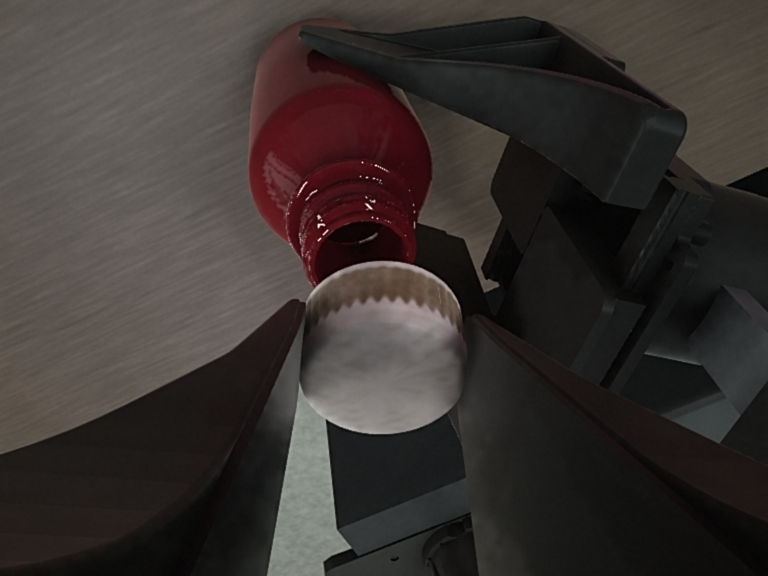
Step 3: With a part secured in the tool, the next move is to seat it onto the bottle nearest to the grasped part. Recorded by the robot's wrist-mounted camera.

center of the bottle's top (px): (362, 263)
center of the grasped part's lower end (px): (381, 324)
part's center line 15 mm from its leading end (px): (384, 383)
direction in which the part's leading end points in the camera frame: [-0.03, -0.63, 0.78]
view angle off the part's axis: 42 degrees
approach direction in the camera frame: [-0.15, -0.55, 0.82]
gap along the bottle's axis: 29.0 mm
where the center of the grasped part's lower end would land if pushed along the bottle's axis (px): (363, 247)
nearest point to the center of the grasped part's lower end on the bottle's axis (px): (379, 341)
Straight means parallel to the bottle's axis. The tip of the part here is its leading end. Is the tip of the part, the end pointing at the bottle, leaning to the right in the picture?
Yes
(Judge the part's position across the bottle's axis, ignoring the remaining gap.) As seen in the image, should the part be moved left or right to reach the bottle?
Left
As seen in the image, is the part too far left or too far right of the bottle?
Too far right
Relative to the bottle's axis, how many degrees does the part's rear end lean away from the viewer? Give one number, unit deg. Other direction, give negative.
4
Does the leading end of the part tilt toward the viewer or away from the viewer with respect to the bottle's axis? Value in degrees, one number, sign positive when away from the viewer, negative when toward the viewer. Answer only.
-4
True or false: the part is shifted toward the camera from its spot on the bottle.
True
